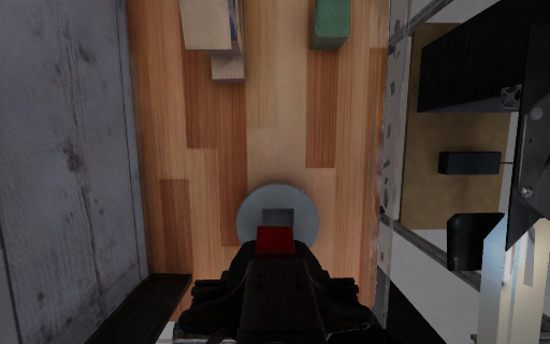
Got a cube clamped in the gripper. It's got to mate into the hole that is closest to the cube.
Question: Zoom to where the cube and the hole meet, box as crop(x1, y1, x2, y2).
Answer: crop(210, 180, 320, 290)
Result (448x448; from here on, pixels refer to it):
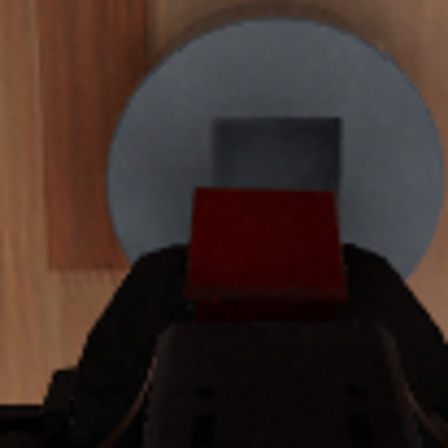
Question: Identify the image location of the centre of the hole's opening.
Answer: (276, 184)
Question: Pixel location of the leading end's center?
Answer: (261, 242)
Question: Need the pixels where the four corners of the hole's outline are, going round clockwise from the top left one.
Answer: (211, 118), (341, 117), (340, 248), (212, 249)
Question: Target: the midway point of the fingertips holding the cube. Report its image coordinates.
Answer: (261, 292)
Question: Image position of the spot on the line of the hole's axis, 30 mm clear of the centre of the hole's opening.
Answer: (281, 237)
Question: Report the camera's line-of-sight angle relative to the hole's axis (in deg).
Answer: 21°
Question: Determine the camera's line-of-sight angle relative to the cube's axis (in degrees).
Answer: 42°
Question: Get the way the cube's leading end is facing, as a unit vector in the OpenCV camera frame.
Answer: [-0.01, -0.43, 0.90]
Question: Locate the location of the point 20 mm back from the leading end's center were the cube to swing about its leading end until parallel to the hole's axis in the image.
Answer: (263, 288)
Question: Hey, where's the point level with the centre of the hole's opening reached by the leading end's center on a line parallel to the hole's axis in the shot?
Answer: (258, 192)
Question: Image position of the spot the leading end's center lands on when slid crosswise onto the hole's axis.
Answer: (281, 233)
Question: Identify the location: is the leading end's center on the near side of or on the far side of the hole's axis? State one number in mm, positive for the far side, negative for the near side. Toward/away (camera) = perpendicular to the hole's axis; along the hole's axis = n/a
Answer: 1.6
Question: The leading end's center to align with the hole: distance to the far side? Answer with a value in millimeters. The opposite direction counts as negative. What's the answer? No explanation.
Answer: -1.6
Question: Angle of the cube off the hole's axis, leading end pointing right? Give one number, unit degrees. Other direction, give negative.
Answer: 2
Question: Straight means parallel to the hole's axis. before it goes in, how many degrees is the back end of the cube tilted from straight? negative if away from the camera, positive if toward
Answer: -18°
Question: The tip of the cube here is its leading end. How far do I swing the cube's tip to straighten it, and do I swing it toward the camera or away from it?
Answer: 18°, away from the camera
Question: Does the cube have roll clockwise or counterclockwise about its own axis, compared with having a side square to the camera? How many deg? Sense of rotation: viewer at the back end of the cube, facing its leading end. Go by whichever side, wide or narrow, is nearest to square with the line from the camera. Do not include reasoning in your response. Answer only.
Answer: clockwise, 3°
